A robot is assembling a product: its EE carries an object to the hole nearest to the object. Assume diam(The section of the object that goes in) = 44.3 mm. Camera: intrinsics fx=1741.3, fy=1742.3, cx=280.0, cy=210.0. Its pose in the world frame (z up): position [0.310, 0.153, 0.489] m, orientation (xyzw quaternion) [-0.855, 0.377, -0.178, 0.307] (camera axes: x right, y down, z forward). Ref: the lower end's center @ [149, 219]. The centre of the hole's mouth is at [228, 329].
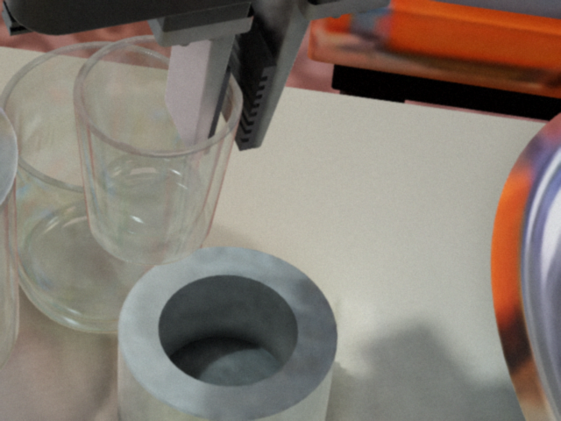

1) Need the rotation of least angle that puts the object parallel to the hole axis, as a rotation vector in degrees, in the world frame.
[-2, -1, 0]
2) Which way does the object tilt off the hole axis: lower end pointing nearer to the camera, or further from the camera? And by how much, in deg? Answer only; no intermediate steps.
0.6° further
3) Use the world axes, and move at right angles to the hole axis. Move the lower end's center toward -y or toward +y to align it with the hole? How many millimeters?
27.2 mm -y
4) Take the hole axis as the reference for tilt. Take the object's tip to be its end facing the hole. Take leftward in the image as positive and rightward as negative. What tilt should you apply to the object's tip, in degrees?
-1.7°
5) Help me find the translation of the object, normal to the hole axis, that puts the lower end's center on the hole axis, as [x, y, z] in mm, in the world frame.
[9.2, -27.2, 0.0]
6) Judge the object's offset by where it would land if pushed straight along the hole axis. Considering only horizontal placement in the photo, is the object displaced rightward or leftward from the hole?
It's displaced leftward.
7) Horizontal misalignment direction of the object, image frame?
left
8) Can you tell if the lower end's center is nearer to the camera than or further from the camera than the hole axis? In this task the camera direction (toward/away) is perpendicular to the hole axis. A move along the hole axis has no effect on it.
Further
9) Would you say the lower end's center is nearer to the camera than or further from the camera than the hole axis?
Further
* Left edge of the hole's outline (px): [158, 325]
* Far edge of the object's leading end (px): [152, 174]
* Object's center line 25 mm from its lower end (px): [153, 165]
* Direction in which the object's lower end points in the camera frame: [-0.10, 0.65, 0.75]
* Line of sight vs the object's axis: 40.4°
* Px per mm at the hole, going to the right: 3.1
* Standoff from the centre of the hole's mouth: 39.2 mm
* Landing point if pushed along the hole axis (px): [147, 299]
